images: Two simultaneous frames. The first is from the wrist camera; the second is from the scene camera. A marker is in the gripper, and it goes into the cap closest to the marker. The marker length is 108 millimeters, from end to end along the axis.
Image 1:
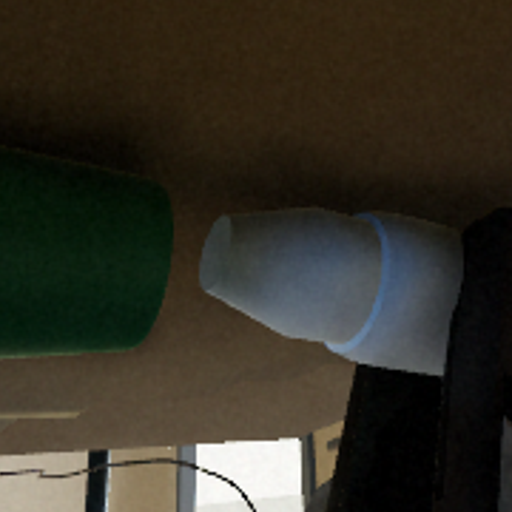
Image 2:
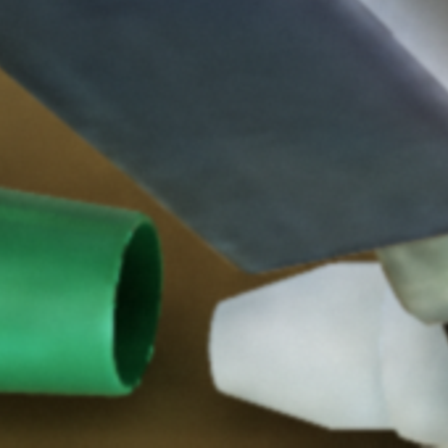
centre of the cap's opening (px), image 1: [141, 262]
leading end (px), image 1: [215, 252]
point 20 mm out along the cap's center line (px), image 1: [322, 277]
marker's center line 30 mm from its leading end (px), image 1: [442, 300]
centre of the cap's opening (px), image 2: [136, 304]
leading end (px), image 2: [223, 346]
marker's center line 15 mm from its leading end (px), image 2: [388, 345]
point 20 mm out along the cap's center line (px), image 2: [357, 326]
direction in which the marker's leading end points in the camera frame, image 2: [-0.98, 0.03, 0.20]
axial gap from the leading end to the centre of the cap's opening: 8 mm
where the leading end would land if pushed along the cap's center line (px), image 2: [133, 337]
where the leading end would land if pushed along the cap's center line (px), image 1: [136, 245]
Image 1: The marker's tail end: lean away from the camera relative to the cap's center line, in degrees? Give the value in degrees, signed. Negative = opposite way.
-3
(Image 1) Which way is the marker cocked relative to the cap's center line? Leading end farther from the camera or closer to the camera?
farther
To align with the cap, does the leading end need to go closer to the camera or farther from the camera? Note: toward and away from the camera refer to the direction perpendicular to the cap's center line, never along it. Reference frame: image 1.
closer
